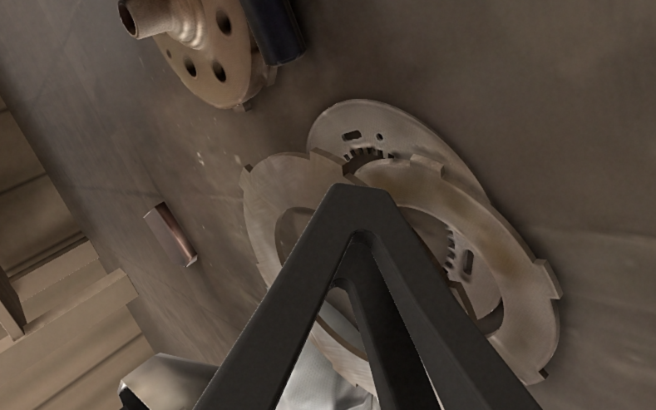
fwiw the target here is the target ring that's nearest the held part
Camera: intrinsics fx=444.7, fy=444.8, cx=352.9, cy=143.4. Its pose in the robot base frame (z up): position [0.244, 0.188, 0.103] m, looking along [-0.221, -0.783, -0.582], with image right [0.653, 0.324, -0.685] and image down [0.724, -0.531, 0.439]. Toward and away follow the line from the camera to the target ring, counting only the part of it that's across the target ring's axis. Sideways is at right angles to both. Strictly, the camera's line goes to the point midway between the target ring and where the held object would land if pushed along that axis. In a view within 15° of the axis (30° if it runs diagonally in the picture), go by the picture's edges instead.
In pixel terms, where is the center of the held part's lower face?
(341, 283)
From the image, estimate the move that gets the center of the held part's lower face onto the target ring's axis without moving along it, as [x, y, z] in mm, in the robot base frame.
[19.1, -10.3, 0.0]
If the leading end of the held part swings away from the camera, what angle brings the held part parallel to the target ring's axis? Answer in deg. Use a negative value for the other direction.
-3.2
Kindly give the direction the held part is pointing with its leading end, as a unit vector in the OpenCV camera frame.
[0.66, -0.42, 0.63]
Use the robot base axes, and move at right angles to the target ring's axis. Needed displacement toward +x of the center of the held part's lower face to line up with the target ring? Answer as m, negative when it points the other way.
0.019
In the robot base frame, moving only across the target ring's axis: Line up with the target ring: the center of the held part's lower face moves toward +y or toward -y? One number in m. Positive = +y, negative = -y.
-0.010
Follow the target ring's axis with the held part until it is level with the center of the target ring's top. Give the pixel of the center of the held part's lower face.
(406, 226)
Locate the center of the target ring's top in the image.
(428, 274)
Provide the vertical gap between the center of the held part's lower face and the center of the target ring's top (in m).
0.035 m
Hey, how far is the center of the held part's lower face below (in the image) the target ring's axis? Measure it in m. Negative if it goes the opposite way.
-0.019
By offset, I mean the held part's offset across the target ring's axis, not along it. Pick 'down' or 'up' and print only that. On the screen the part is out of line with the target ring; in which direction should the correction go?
down
